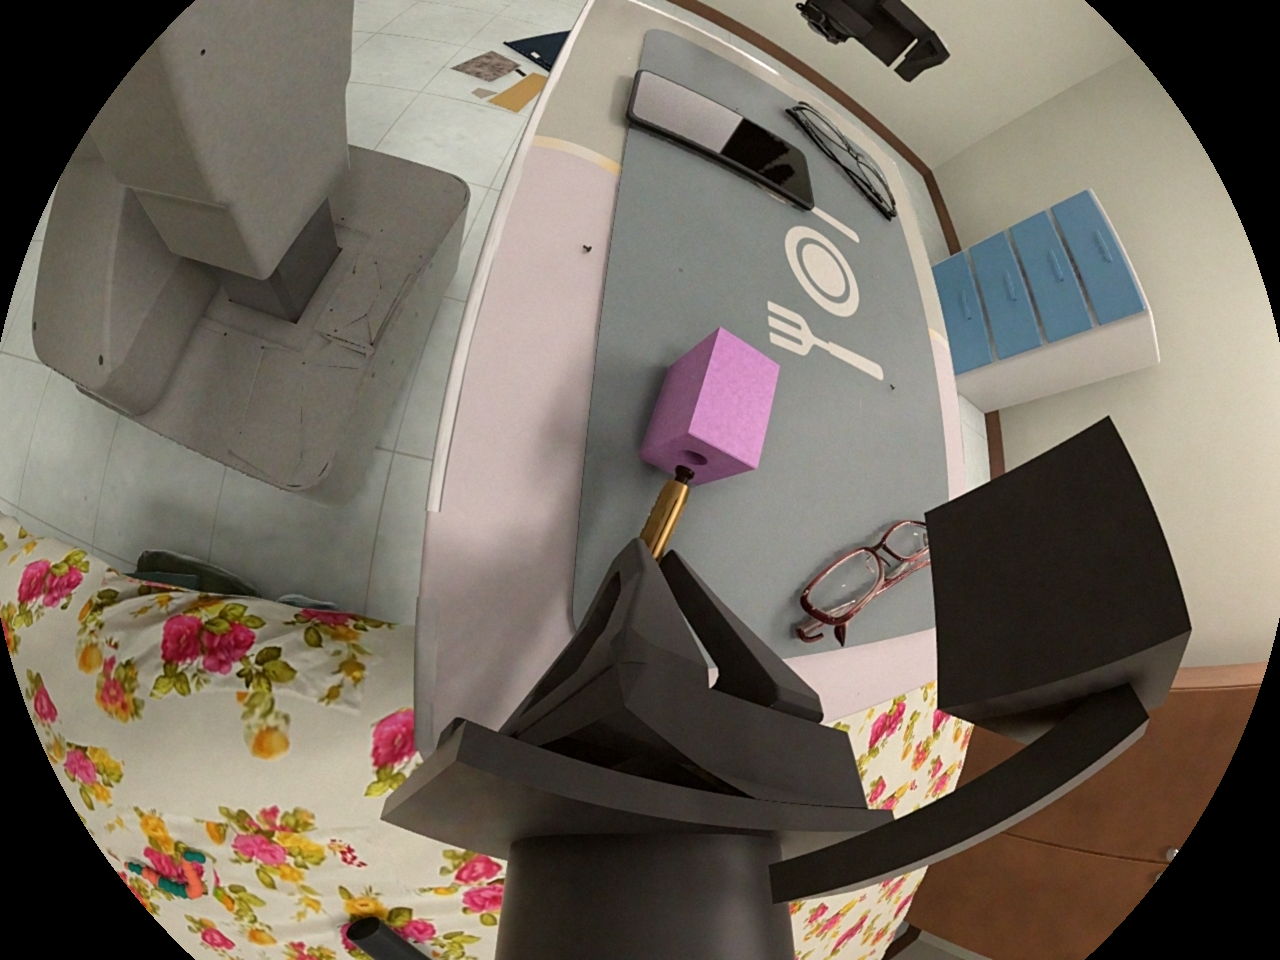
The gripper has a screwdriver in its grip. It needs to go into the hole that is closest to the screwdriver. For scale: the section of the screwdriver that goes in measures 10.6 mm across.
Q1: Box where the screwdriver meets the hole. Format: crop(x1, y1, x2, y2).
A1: crop(590, 400, 780, 590)
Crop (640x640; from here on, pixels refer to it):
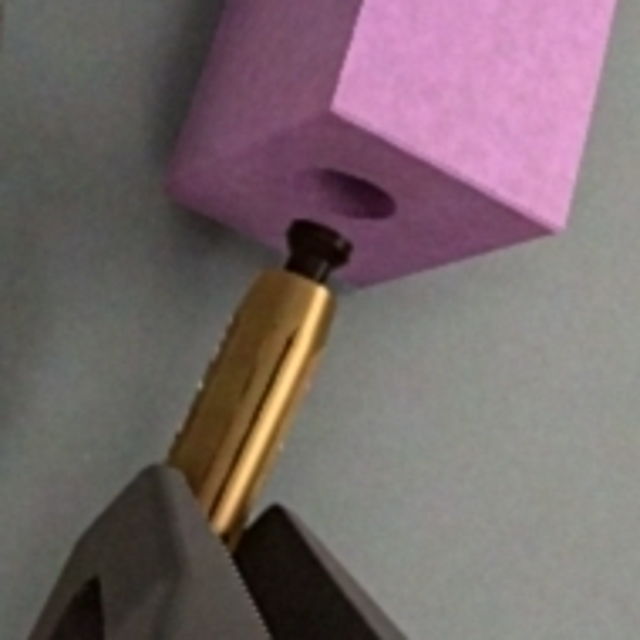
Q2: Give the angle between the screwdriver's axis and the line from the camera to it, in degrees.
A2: 69
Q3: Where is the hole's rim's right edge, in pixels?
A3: [397, 211]
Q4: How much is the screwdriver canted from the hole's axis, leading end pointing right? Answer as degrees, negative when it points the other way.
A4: 7
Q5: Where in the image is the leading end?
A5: [322, 235]
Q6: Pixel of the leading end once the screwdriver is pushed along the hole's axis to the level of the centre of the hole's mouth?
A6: [337, 186]
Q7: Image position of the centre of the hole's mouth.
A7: [342, 194]
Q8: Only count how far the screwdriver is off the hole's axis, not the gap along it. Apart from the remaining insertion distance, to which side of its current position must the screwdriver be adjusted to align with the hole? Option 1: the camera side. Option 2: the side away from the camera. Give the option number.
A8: 2
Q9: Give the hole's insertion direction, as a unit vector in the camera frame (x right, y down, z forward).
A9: [0.31, -0.90, 0.30]
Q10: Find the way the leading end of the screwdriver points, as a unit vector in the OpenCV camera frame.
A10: [0.42, -0.86, 0.29]
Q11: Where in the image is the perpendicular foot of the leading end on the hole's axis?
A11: [327, 243]
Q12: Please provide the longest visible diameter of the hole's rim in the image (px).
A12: 113
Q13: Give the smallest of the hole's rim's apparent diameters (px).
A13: 42
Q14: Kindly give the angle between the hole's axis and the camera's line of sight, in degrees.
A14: 68
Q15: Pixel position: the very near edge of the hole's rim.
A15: [349, 173]
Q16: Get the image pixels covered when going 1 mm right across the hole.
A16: 8.8
